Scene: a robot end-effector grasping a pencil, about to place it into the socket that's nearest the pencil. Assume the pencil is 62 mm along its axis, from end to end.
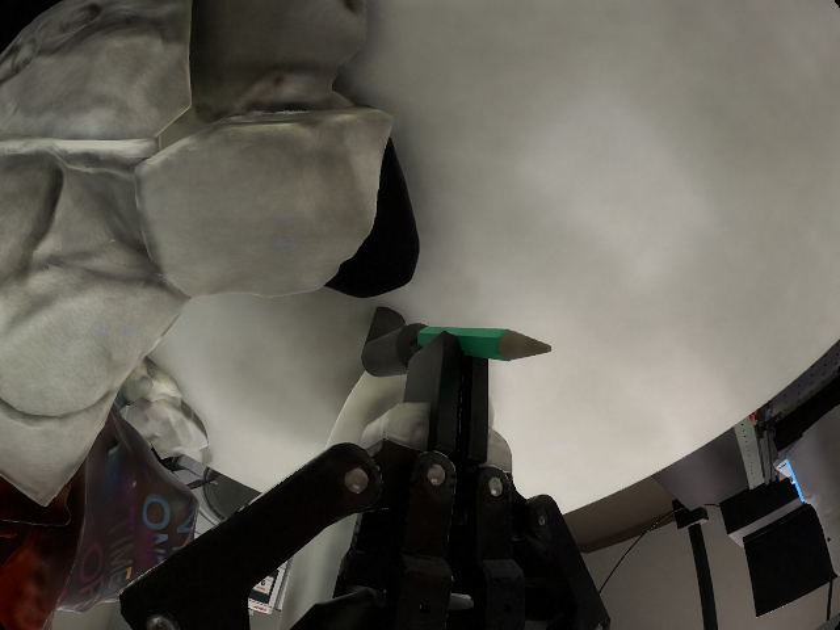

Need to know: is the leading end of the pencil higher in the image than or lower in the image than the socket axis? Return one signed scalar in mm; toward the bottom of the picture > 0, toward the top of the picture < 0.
-2.9
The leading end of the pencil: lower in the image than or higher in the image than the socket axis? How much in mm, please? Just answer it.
Higher, 2.9 mm
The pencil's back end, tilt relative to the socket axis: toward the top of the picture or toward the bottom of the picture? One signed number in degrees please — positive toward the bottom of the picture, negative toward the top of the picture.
10
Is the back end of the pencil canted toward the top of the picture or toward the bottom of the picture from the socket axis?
Down
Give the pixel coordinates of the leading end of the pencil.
(426, 337)
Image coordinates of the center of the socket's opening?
(419, 347)
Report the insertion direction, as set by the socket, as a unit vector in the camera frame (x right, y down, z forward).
[-0.42, 0.19, 0.89]
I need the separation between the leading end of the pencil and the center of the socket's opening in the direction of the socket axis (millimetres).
8.1 mm
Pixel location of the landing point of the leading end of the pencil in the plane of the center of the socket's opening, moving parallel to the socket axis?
(417, 340)
